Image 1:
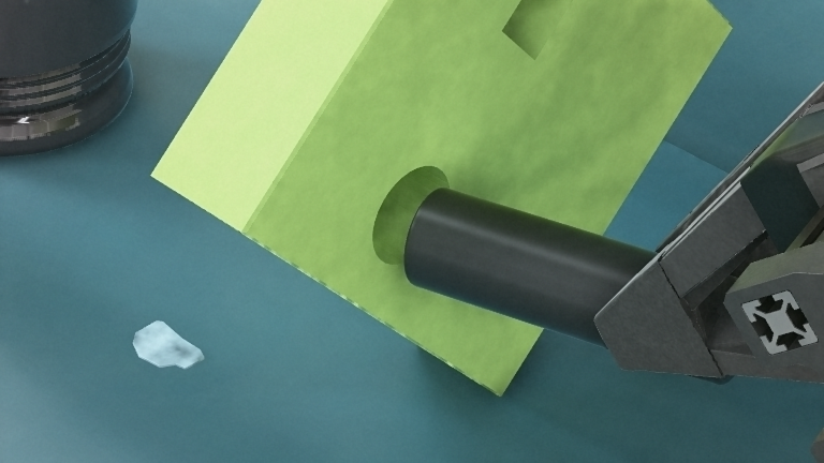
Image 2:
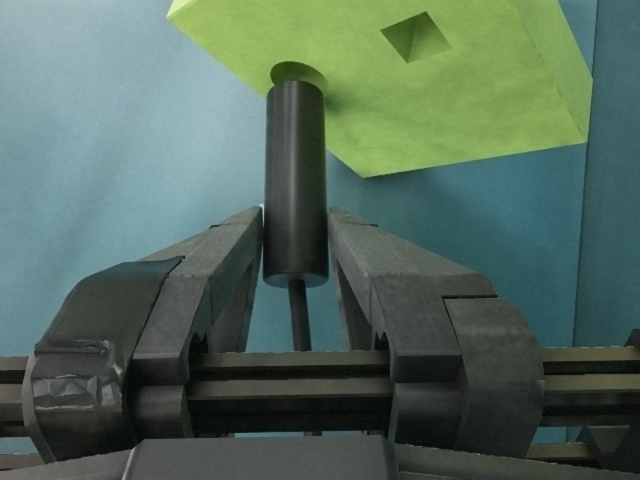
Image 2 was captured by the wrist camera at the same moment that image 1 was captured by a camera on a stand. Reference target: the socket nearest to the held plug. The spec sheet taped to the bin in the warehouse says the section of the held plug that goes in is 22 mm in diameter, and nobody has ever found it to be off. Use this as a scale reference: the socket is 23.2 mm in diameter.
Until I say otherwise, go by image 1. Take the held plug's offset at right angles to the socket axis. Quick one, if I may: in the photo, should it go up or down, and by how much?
Up, 2 mm
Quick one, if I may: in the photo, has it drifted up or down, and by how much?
Down, 2 mm
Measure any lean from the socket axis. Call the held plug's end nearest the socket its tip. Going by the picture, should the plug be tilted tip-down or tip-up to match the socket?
tip-up
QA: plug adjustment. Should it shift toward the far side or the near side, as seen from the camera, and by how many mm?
Near side, 1 mm
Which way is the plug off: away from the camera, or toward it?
away
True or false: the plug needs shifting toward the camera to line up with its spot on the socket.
True
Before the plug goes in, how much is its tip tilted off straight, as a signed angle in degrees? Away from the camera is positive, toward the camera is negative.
-10°
